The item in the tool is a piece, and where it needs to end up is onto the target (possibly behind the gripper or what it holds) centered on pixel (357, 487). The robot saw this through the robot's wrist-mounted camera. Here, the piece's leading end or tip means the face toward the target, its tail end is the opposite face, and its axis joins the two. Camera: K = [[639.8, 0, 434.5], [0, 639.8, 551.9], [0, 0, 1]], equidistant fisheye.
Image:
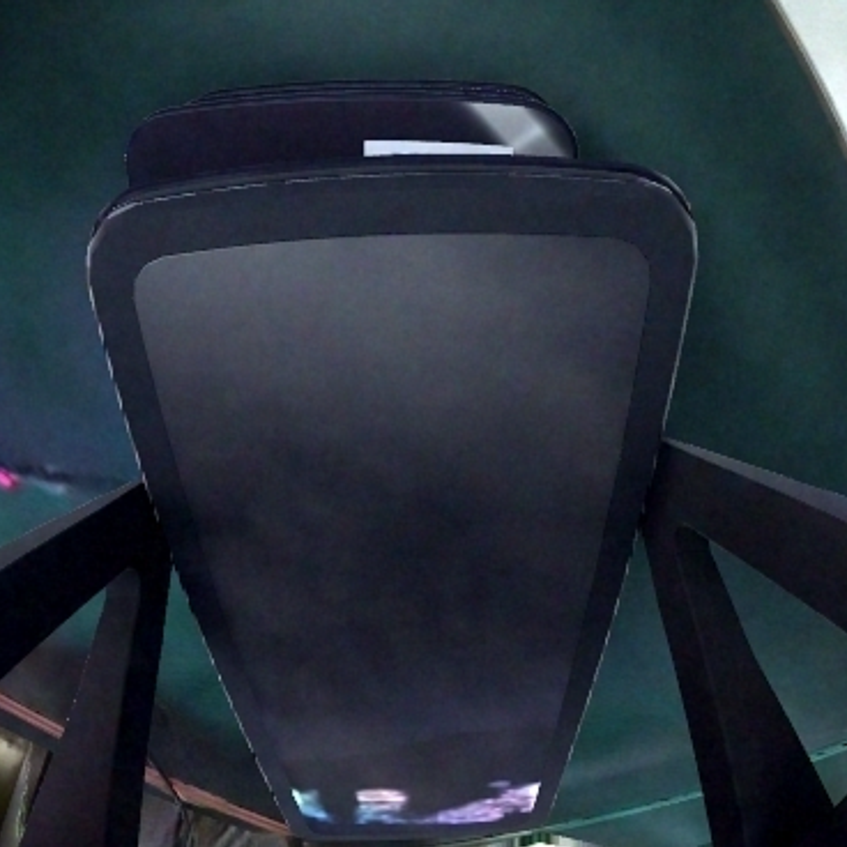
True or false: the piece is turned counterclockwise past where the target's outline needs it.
True

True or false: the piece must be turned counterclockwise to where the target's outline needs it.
False

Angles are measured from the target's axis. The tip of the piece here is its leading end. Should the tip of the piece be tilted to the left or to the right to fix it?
The tip should be tilted to the right.

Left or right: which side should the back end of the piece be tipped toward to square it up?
Left

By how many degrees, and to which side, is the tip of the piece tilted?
5.8° to the left

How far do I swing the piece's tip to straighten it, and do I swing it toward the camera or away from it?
8.0°, toward the camera

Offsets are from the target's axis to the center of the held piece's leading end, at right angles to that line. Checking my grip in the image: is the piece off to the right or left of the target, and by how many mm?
Right, 15.3 mm
